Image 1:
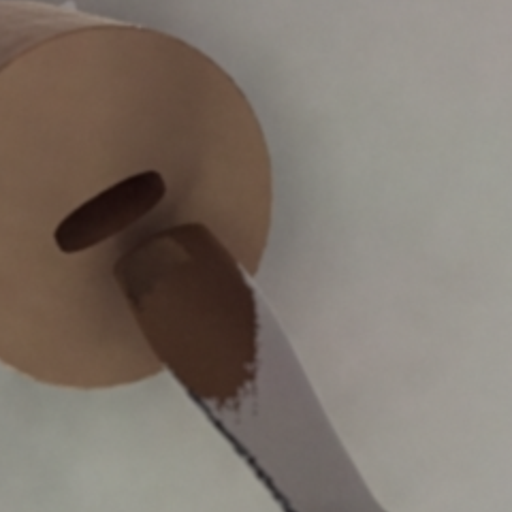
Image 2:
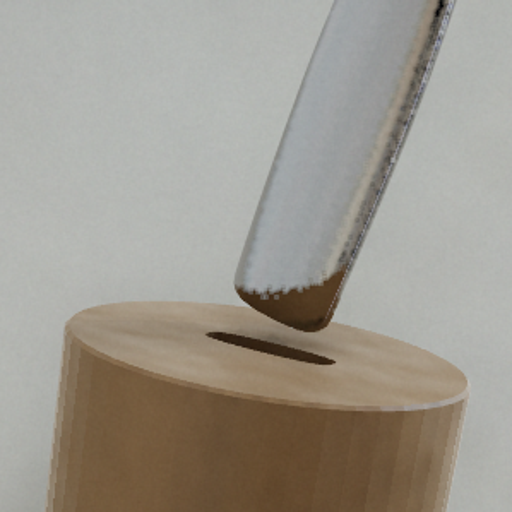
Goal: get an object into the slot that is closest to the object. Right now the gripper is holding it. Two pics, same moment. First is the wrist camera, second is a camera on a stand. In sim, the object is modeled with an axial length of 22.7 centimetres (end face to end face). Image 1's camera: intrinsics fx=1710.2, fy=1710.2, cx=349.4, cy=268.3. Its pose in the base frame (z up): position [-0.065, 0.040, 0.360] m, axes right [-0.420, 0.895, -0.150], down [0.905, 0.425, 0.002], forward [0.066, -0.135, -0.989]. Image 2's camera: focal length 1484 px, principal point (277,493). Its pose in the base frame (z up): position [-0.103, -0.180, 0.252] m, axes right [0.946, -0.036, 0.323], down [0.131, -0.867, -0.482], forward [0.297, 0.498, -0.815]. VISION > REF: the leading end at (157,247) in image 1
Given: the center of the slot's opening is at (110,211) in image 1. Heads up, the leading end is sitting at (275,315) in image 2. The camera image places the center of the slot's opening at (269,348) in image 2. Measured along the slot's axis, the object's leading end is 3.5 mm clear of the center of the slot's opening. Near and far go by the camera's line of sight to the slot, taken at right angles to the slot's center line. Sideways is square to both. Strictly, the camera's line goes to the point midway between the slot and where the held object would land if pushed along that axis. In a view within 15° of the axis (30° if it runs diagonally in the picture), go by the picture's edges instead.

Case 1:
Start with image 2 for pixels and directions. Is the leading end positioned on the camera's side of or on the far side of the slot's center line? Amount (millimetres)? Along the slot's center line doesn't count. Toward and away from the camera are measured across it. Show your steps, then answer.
Image 2: leading end at (275,315), slot at (269,348)
Image 1: leading end at (157,247), slot at (110,211)
Let g be the gap along the axis, d the offset away from image 2's camera, and s the offset to the right in image 2
s ≈ 0.1 mm
In image 2 it looks 5.4 mm out along the axis: 0.98 g + 0.21 d = 5.4
In image 1 it looks 10.0 mm out along the axis: 0.43 g + 0.88 d - 0.18 s = 10.0
Solving: g = 3.4 mm, d = 9.7 mm
So: far side, 9.7 mm
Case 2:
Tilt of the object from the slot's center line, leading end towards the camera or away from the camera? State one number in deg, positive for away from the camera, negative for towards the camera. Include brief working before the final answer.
If it were straight, the object would be seen about 79° from end-on
It's seen about 73° from end-on
Its back end leans 79 - 73 = 6° towards the camera, so its leading end points away from the camera
So: 6
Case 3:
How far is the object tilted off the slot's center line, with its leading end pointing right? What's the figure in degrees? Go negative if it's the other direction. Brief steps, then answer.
Leading end at (275,315)
30 mm back along its center line: (340,143)
If it were straight, that would be at (303,131)
The difference has a component of 37.7 px right
At about 6.33 px/mm, that's 37.7 / 6.33 = 6.0 mm
Its back end leans asin(6.0 / 30) = 12° that way, so its leading end points left
So: -12
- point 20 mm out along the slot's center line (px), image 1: (158,234)
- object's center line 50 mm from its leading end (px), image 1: (225,346)
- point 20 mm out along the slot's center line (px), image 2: (288,223)
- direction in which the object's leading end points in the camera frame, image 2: [-0.34, 0.85, 0.40]
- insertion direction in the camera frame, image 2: [-0.15, 0.94, 0.30]
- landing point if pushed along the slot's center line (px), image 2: (272,336)
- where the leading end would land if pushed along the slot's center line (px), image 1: (148,243)
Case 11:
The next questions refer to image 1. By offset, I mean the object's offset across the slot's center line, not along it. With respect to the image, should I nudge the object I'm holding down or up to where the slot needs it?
up
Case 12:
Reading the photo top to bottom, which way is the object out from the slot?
Toward the bottom
